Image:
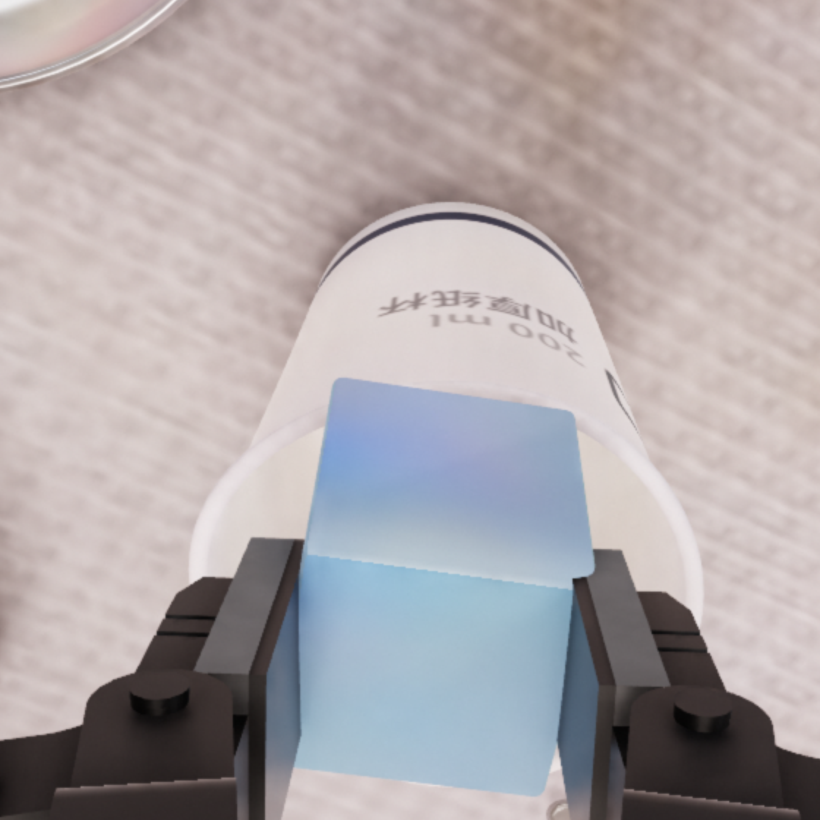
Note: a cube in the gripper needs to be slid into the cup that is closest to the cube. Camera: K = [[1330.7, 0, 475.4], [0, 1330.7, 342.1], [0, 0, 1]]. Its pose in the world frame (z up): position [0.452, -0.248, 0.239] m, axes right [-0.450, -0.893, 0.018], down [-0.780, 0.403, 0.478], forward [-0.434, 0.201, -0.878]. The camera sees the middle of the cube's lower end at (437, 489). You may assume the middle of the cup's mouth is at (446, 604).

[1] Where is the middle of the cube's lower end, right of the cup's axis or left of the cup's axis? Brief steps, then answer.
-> Leading end at (437, 489), cup at (446, 604)
Gap along the axis ≈ 3.3 mm
Pushed straight in, it lands at (437, 475)
Its miss has a component of 9.7 px left
Scale that way ≈ 6.97 px/mm
Offset = 9.7 / 6.97 = 1.4 mm
Answer: left

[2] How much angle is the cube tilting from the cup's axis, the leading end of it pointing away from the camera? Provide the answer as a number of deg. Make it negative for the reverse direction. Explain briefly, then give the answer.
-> If it were straight, the cube would be seen about 35° from end-on
It's seen about 35° from end-on
Its rear end leans 35 - 35 = 0°
Answer: 0

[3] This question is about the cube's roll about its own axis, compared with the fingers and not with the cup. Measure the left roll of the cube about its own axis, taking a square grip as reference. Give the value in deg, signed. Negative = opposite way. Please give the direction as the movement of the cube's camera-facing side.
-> -7

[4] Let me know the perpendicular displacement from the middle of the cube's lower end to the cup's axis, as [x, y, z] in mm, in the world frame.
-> [-20.9, 9.5, 0.0]

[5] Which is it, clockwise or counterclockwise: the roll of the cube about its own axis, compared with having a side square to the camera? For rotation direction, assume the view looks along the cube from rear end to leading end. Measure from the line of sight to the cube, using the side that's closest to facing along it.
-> clockwise

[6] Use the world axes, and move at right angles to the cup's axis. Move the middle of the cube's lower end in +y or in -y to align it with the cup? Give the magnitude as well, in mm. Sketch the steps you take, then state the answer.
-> Move right ≈ 1.4 mm, along [-0.47, -0.88, 0.00]
Move away from the camera ≈ 22.9 mm, along [-0.88, 0.47, 0.00]
y: 1.4 × -0.88 + 22.9 × 0.47 = 9.5 mm
Answer: +y, 9.5 mm

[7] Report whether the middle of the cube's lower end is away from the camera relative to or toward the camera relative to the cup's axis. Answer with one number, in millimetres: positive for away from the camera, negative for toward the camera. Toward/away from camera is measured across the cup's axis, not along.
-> -22.9

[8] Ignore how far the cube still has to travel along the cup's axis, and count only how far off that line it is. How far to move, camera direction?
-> 22.9 mm away from the camera.

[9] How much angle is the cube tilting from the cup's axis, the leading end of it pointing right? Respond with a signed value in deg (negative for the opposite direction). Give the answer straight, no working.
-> 1

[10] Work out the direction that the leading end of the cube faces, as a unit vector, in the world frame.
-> [-0.01, -0.01, -1.00]

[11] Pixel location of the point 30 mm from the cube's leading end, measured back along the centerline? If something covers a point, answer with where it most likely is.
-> (432, 635)

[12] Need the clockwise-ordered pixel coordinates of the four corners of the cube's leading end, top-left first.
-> (334, 371), (576, 407), (530, 595), (306, 565)

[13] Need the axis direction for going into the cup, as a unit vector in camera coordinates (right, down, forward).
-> [-0.02, -0.48, 0.88]

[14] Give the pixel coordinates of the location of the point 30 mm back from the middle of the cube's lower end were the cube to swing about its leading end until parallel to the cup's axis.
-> (435, 635)
